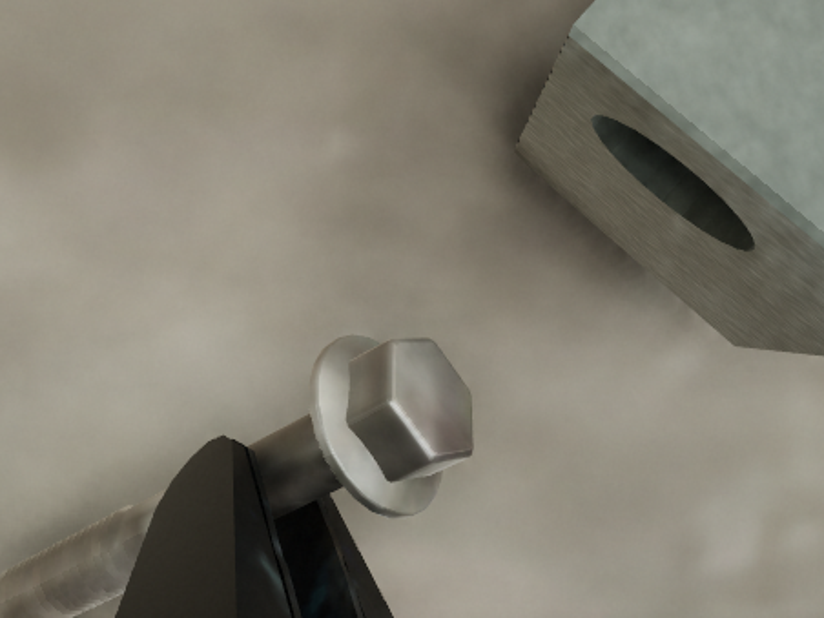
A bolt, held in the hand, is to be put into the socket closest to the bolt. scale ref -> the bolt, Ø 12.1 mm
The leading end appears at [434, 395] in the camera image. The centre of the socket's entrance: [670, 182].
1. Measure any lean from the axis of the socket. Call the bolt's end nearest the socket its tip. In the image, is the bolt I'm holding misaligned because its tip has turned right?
Yes

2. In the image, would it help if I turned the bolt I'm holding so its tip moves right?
No

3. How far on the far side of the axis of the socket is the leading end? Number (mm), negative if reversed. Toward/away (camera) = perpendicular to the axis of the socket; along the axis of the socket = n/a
-3.9

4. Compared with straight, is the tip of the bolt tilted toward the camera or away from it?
The tip is tilted 32° toward the camera.

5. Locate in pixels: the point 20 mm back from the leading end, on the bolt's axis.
[226, 495]

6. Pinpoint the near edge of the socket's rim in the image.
[686, 166]

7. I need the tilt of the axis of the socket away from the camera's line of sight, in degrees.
78

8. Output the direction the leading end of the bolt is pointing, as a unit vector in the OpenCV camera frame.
[0.70, -0.50, -0.52]

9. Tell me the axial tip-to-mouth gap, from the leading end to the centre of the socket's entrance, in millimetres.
20.9

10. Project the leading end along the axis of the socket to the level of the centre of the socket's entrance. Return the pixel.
[652, 151]
